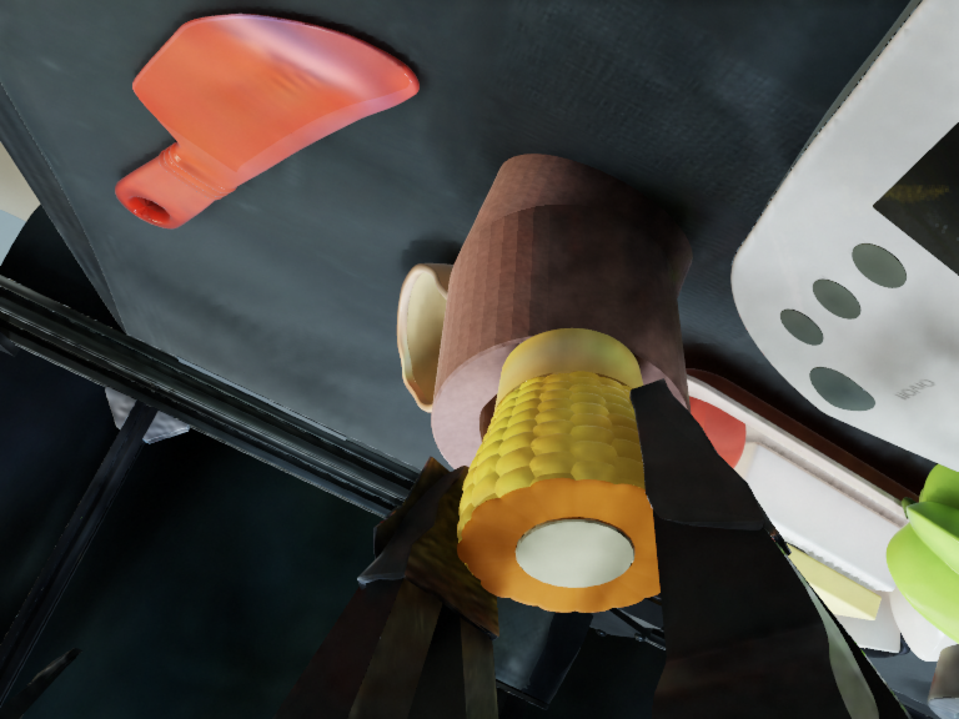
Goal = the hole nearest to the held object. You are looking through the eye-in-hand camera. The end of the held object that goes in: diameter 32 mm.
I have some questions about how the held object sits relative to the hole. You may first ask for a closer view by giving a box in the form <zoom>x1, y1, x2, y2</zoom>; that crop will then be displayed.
<zoom>180, 189, 710, 719</zoom>
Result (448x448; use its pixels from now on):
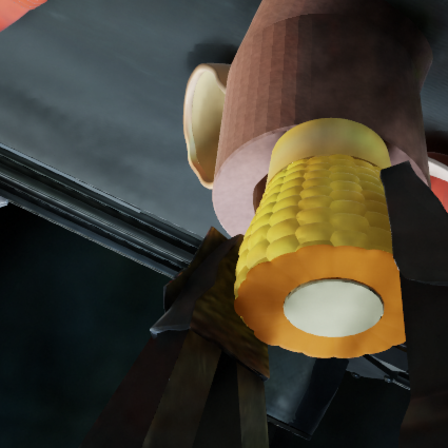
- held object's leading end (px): (329, 159)
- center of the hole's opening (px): (320, 204)
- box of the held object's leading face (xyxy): [271, 115, 389, 198]
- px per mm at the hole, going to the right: 4.2
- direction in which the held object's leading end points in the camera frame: [0.05, -0.70, 0.71]
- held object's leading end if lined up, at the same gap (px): (320, 208)
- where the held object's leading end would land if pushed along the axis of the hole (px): (329, 155)

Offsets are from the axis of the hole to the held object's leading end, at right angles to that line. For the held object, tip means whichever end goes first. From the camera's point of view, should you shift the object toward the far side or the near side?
The far side

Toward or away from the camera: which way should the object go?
Away from the camera

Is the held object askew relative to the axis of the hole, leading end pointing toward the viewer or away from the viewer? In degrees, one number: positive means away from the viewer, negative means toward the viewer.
0

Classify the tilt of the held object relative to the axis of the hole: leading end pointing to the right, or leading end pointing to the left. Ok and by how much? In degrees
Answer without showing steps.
1° left

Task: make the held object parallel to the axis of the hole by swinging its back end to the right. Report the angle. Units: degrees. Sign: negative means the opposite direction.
-1

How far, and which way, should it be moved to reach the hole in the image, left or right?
2 mm left

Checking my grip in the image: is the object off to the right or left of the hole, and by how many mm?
Right, 2 mm
